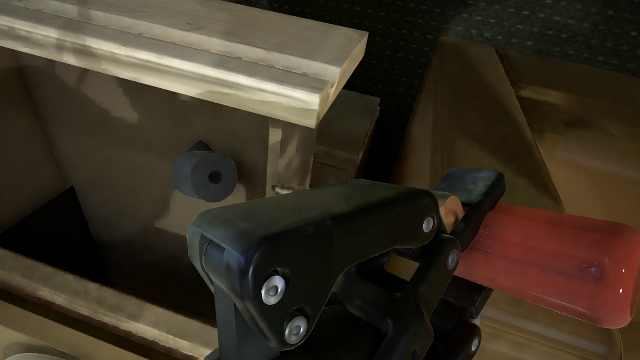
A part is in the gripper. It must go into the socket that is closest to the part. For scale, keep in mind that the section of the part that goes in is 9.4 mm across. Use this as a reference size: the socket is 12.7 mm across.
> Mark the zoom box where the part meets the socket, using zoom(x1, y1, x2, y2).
zoom(180, 110, 310, 240)
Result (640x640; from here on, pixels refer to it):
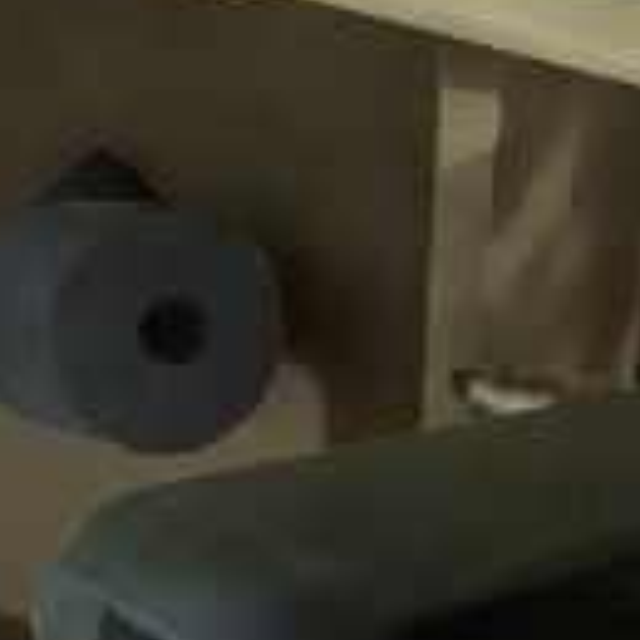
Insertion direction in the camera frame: [-0.67, -0.08, 0.74]
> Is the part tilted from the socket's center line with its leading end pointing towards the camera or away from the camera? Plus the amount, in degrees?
0.4° away
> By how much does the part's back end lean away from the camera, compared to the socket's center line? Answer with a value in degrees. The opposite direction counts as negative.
-0.4
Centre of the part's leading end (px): (452, 378)
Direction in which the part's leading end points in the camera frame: [-0.66, -0.13, 0.74]
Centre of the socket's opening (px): (172, 331)
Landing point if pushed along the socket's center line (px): (143, 325)
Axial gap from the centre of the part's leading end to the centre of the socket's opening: 96.1 mm
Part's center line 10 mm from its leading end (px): (494, 388)
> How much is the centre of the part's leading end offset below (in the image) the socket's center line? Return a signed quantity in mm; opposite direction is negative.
-0.1
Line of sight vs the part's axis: 34.6°
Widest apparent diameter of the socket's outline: 70 px
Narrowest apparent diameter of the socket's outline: 66 px
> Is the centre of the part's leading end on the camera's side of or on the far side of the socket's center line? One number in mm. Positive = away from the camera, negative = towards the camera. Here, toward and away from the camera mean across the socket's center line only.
-5.7
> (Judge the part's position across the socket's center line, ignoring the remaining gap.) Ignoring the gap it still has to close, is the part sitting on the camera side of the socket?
Yes
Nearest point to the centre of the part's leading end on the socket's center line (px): (485, 384)
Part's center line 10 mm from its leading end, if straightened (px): (495, 385)
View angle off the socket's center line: 25.9°
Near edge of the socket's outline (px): (139, 325)
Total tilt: 2.9°
